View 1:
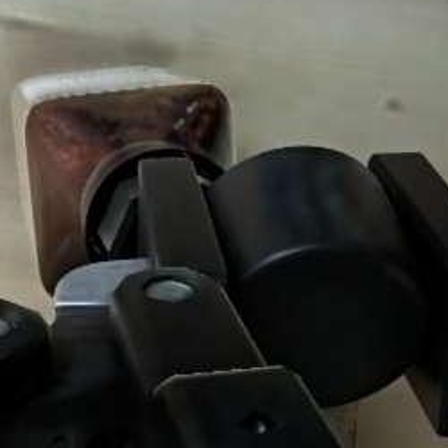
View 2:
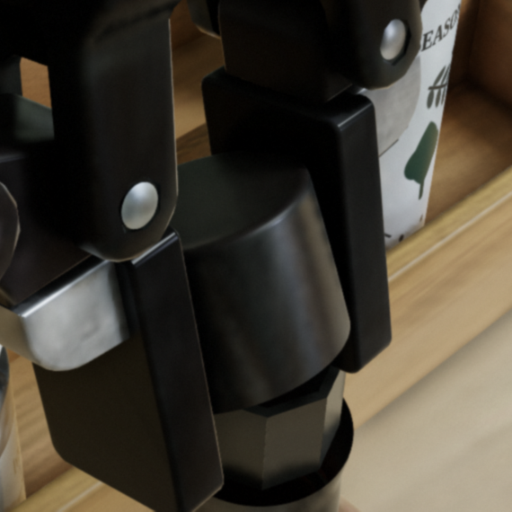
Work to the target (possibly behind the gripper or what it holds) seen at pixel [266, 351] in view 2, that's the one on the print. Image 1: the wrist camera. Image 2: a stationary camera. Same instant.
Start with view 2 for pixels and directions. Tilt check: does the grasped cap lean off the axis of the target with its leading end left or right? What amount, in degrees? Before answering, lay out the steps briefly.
Leading end at [244, 351]
20 mm back along its center line: [193, 203]
If it were straight, that would be at [251, 233]
The difference has a component of 61.6 px left
At about 9.08 px/mm, that's 61.6 / 9.08 = 6.8 mm
Its back end leans asin(6.8 / 20) = 20° that way, so its leading end points right
Final answer: right, 20 deg
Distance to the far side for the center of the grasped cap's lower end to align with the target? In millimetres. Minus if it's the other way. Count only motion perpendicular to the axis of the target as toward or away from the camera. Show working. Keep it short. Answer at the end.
View 2: leading end at [244, 351], target at [266, 351]
View 1: leading end at [289, 227], target at [184, 252]
Let g be the gap along the axis, d the offset away from view 2's camera, and s the offset to the right in view 2
s ≈ -2.7 mm
In view 2 it looks -0.1 mm out along the axis: 0.64 g + 0.77 d + 0.01 s = -0.1
In view 1 it looks 12.5 mm across the axis (right is positive): -1.0 d - 0.01 s = 12.5
Solving: g = 14.9 mm, d = -12.5 mm
Final answer: 12.5
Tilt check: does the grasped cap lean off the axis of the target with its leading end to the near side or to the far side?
near side
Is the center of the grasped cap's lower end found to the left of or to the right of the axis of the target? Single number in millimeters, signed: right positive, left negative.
-2.7
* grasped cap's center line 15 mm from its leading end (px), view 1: [312, 304]
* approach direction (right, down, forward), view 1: [-0.06, -0.14, 0.99]
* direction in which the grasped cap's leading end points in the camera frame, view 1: [-0.03, -0.59, 0.81]
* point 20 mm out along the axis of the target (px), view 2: [274, 245]
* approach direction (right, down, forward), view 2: [-0.14, 0.72, 0.68]
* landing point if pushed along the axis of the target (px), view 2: [240, 426]
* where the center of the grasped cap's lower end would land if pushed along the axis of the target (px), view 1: [262, 209]
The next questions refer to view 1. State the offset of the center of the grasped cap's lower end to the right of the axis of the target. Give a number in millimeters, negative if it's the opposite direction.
11.2
